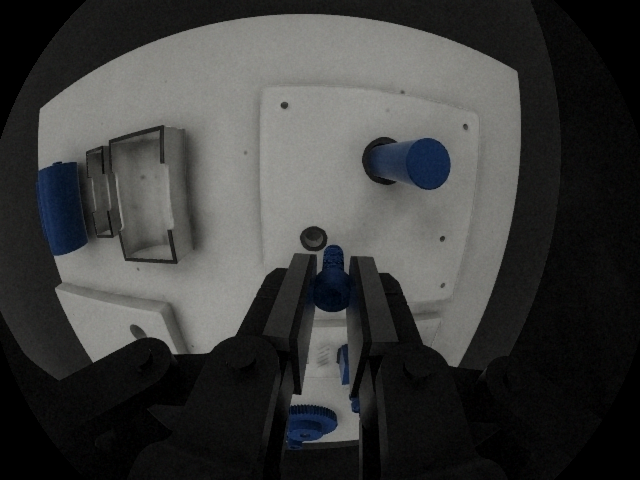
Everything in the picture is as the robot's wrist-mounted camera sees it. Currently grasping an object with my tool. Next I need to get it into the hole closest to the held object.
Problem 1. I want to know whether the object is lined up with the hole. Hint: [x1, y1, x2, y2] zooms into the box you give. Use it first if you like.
[280, 220, 380, 320]
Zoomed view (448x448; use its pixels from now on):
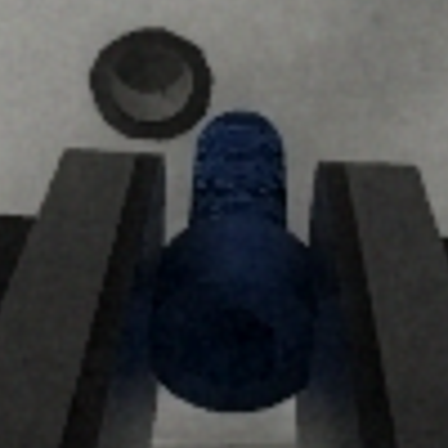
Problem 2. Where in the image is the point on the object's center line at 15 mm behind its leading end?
[237, 244]
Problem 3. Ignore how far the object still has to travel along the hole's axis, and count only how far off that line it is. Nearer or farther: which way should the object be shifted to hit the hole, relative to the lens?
Nearer
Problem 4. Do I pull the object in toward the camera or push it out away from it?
Pull it in toward the camera, 1.5 mm.
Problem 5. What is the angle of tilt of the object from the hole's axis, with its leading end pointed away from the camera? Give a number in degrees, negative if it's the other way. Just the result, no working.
-6
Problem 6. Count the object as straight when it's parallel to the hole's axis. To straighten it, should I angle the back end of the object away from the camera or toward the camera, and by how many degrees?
Toward the camera, 6 degrees
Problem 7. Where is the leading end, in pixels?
[240, 149]
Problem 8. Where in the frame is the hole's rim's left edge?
[110, 92]
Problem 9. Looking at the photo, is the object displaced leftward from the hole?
No
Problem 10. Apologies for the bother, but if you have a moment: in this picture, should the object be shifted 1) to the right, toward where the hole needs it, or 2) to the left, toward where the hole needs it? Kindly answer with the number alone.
2
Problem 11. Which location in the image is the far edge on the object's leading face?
[246, 186]
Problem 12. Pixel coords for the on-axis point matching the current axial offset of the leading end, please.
[155, 147]
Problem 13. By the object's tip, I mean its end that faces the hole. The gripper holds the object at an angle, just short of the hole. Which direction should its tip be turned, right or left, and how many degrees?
Left, 7 degrees
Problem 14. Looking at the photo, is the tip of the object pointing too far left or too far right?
It's pointing too far right.
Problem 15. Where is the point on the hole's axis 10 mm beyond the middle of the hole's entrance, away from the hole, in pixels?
[154, 119]
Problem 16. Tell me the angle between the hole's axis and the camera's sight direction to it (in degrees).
19
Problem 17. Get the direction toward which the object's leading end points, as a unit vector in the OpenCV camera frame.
[0.07, -0.44, 0.90]
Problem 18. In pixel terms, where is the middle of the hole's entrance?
[151, 85]
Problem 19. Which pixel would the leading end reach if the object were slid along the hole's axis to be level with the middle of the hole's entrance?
[224, 87]
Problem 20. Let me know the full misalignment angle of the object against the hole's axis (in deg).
9
